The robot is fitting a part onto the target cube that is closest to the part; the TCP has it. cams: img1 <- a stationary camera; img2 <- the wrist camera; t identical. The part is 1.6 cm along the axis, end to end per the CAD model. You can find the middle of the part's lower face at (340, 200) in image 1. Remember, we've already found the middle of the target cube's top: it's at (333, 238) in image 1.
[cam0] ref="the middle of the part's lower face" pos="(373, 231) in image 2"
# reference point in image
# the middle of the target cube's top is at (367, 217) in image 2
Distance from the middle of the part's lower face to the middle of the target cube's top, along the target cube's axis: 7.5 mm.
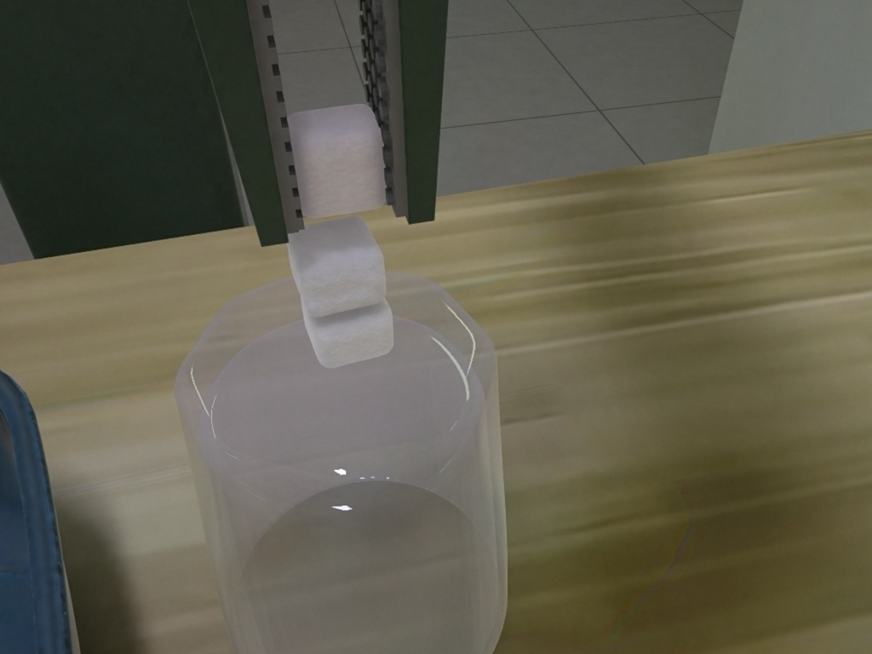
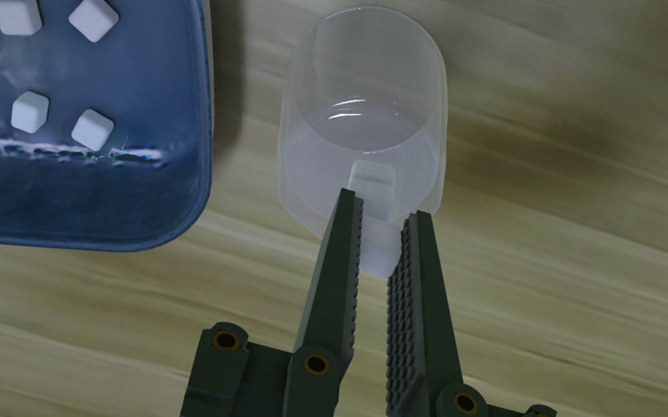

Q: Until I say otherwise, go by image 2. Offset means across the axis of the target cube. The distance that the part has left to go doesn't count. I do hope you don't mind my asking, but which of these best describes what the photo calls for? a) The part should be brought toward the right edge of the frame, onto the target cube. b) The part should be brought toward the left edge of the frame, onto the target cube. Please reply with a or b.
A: b
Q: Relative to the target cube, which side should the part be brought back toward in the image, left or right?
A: Left
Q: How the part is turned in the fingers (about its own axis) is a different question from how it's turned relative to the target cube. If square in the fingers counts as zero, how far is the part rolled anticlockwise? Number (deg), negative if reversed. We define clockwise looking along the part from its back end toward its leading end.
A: 0.5
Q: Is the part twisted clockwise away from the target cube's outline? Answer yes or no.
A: Yes
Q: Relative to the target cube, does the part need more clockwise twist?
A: No.
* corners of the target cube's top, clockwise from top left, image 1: (286, 225), (360, 210), (382, 252), (302, 269)
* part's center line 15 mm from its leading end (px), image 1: (332, 126)
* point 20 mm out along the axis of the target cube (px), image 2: (365, 254)
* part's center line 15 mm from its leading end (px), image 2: (372, 259)
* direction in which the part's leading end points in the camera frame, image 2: [0.07, -0.57, 0.82]
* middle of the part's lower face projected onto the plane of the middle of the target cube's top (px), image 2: (374, 218)
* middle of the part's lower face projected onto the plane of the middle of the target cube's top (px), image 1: (344, 234)
